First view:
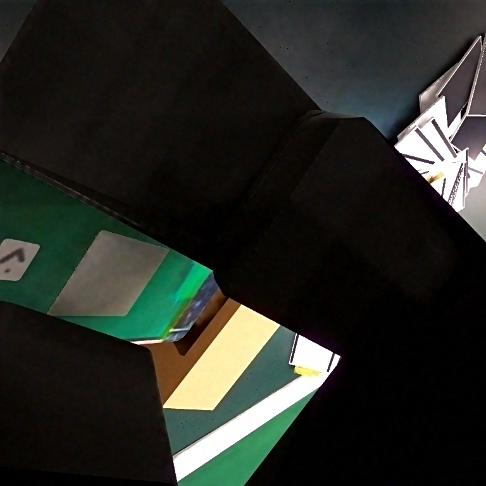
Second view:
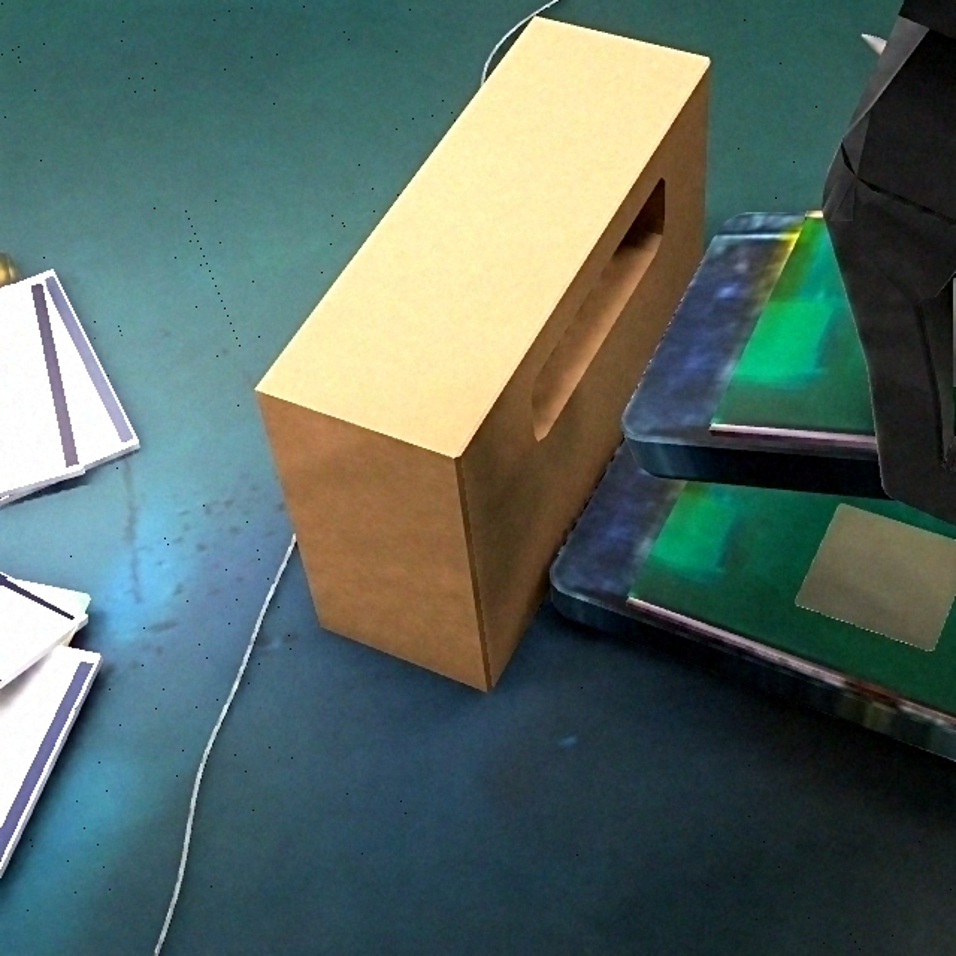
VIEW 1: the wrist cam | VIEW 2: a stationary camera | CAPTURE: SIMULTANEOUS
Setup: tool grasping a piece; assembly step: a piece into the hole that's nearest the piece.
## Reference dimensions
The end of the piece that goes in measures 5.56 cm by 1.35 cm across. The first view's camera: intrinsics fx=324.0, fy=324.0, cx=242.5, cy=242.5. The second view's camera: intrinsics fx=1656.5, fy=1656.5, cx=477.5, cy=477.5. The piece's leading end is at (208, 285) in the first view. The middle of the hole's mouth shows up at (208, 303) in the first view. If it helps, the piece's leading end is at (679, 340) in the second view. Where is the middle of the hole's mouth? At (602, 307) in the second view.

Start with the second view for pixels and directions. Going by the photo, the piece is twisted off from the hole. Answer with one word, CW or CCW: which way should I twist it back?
CW

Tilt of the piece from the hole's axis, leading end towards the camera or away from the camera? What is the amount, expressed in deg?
13° away

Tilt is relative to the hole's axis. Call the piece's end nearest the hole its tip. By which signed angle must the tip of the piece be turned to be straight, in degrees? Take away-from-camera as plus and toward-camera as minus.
-13°

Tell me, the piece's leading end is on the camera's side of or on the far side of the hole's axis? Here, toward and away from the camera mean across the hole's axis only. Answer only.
Camera's side

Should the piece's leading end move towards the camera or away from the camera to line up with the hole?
Away

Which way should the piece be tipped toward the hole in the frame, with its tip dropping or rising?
rising

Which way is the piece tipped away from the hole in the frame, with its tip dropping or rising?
dropping

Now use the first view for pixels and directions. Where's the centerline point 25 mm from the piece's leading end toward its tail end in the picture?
(174, 279)

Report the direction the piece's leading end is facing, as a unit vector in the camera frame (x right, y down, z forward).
[0.43, 0.21, 0.88]

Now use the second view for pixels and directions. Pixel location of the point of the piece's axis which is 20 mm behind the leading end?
(787, 345)

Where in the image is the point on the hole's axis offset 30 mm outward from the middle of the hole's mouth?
(753, 352)

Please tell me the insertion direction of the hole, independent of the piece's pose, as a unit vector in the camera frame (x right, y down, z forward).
[-0.89, -0.31, 0.33]

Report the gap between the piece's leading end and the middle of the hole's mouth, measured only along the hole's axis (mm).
20.7

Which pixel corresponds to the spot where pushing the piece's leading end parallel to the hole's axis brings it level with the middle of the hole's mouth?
(570, 307)

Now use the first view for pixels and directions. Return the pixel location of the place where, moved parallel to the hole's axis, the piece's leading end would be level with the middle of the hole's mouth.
(235, 298)

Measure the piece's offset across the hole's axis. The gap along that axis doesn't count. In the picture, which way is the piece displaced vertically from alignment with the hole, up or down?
Up

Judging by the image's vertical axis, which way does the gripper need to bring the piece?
Down

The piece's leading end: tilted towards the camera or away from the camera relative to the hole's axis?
Away

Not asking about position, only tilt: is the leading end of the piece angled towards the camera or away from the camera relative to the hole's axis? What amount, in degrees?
16° away
